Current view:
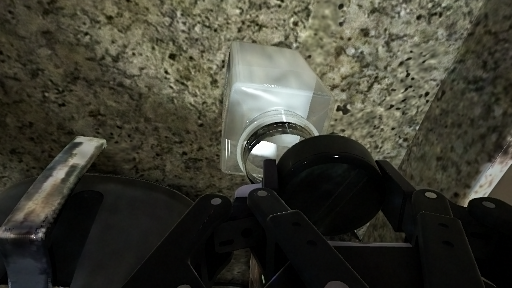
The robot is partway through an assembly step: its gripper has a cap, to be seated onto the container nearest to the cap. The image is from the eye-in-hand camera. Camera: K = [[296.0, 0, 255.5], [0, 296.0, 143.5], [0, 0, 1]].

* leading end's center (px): [323, 176]
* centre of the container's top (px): [283, 167]
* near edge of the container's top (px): [270, 134]
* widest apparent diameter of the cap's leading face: 101 px
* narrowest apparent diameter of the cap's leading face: 77 px
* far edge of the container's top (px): [294, 195]
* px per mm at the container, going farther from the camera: 1.3
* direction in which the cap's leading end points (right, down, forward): [0.04, -0.54, 0.84]
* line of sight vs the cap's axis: 40°
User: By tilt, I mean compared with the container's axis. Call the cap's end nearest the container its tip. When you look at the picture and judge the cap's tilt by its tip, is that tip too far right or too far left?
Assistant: The tip is too far right.
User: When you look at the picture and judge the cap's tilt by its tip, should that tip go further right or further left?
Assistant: The tip should go further left.
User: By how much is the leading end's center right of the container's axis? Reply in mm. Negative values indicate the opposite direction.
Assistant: 20.3
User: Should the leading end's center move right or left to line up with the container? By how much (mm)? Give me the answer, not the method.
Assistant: left, 20.3 mm
